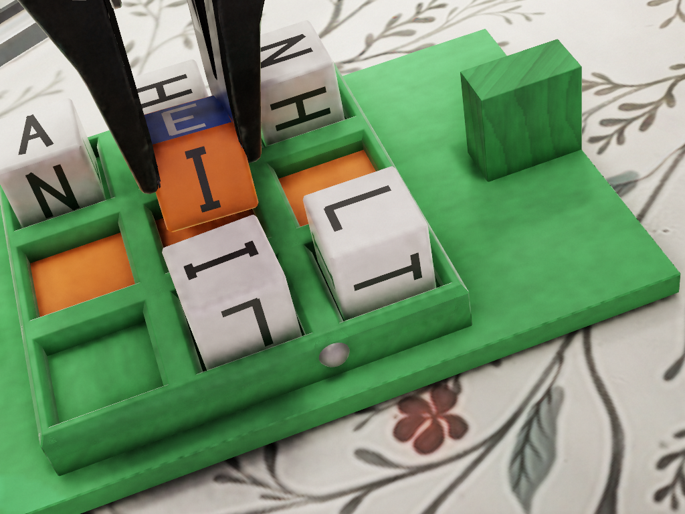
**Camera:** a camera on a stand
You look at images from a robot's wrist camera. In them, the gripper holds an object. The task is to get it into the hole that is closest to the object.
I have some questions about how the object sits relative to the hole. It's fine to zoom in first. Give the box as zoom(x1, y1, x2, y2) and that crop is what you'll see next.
zoom(60, 90, 310, 340)
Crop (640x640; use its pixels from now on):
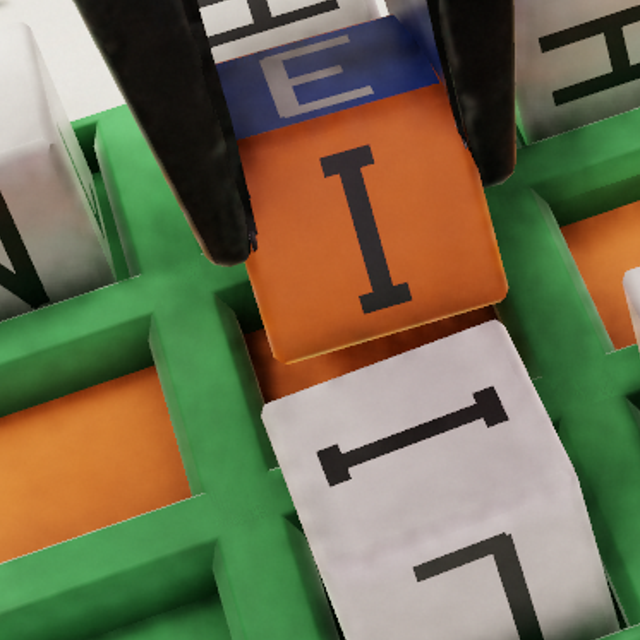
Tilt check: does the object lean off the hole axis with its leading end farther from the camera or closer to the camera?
closer
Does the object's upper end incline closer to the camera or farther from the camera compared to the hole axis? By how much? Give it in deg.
15 deg farther
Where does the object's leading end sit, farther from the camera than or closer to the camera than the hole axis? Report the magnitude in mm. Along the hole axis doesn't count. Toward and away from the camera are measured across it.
0.3 mm farther
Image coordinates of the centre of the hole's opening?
(372, 332)
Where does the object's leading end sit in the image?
(377, 288)
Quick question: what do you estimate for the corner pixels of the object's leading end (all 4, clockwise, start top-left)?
(248, 275), (468, 211), (513, 303), (278, 372)
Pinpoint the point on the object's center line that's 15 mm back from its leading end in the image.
(332, 130)
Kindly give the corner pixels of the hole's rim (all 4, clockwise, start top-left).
(215, 292), (467, 207), (538, 373), (270, 466)
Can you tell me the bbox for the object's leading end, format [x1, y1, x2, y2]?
[248, 211, 513, 372]
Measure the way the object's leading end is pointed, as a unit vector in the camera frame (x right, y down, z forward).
[0.19, 0.85, 0.50]
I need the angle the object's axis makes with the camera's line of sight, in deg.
65
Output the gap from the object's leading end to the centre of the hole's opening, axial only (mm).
4.3
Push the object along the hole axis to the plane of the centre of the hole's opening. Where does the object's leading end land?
(389, 324)
